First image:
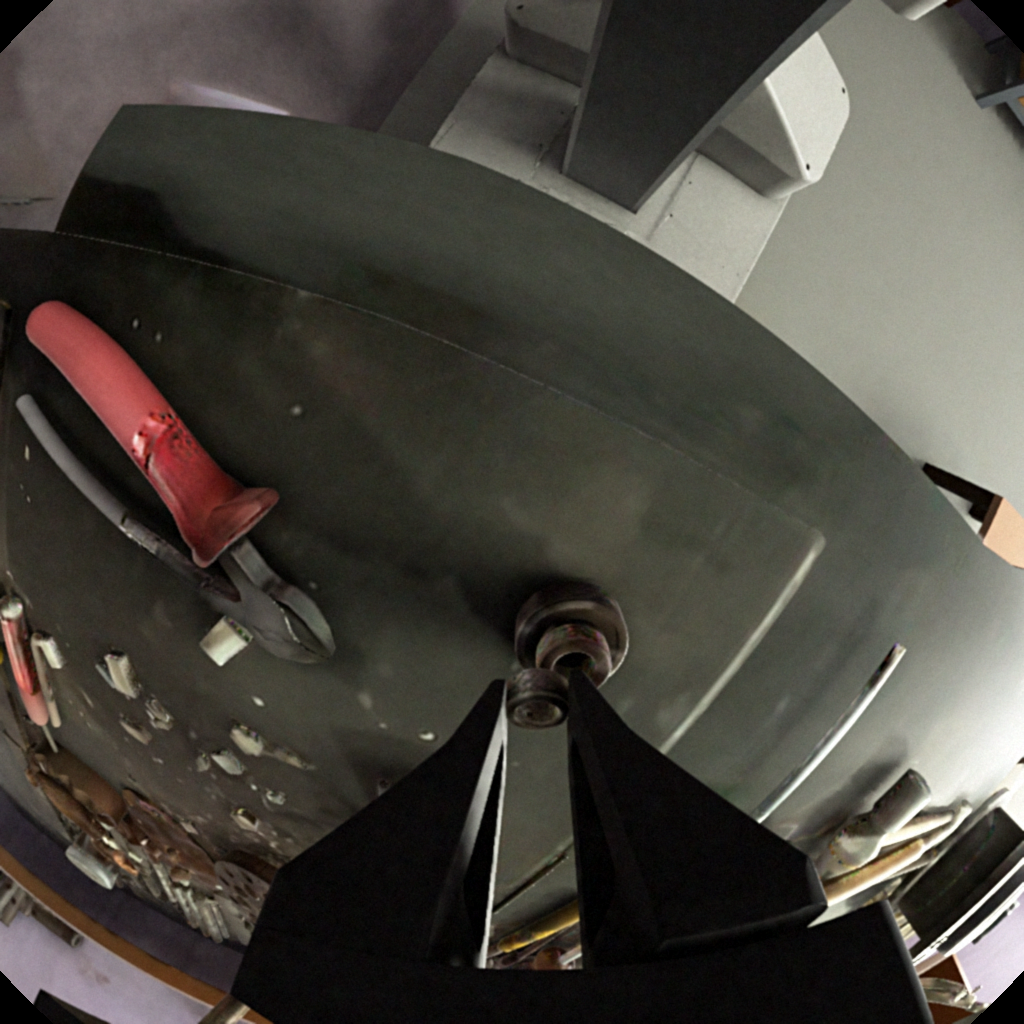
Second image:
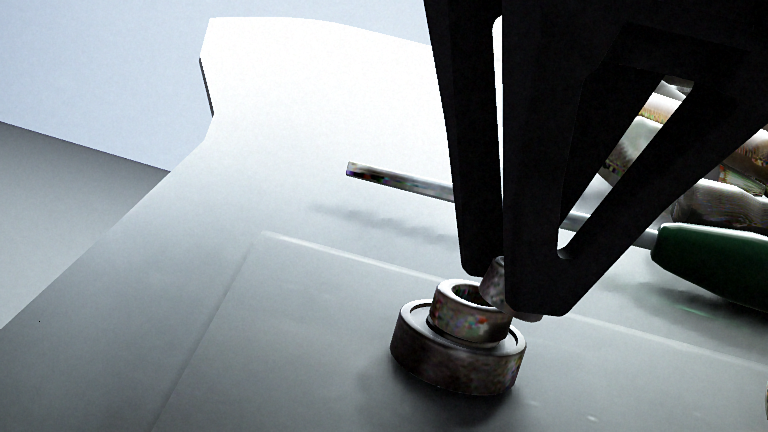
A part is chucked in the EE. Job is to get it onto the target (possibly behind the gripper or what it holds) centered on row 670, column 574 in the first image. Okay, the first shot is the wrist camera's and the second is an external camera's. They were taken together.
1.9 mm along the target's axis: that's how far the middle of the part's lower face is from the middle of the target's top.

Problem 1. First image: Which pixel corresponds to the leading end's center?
[537, 685]
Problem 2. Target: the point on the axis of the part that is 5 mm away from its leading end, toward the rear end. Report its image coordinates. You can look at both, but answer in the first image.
[537, 702]
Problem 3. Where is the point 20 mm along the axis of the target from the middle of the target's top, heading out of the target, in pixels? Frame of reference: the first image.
[582, 727]
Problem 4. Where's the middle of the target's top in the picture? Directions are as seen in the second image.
[476, 295]
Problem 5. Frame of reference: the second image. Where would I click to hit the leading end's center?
[508, 306]
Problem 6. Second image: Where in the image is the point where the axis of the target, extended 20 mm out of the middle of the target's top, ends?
[500, 215]
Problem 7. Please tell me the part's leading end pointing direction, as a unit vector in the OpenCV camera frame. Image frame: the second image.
[-0.43, 0.88, 0.22]
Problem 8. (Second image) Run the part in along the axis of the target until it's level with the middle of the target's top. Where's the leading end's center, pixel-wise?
[505, 313]
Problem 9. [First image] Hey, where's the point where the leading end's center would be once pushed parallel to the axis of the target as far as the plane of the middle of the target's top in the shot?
[536, 681]
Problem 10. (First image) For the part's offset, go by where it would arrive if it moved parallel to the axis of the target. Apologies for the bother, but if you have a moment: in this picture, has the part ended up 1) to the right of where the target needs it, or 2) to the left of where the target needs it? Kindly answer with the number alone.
2
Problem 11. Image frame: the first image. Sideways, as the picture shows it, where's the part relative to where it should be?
Too far left
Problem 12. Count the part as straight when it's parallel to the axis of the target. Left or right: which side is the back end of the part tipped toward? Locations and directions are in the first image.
Left
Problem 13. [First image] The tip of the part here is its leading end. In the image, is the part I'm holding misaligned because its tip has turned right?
Yes
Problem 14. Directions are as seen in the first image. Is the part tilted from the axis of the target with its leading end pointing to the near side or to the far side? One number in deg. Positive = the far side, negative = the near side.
-11.4
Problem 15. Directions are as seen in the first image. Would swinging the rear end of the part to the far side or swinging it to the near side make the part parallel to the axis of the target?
Near side
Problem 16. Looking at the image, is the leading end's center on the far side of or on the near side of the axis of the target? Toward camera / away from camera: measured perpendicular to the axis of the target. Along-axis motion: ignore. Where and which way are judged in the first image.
Far side
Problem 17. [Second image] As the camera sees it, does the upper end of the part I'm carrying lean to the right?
Yes
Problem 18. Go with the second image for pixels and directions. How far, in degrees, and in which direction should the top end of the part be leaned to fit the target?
10.3° to the left
